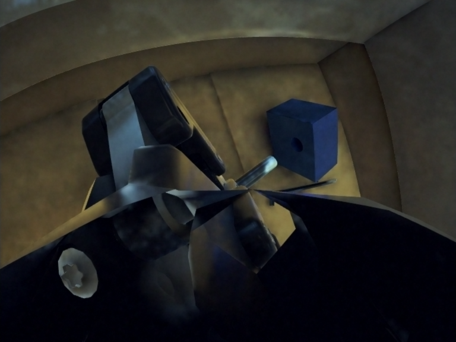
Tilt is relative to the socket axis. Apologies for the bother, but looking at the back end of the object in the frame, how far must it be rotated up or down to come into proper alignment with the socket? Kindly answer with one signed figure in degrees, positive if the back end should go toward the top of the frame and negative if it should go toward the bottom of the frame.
+3°
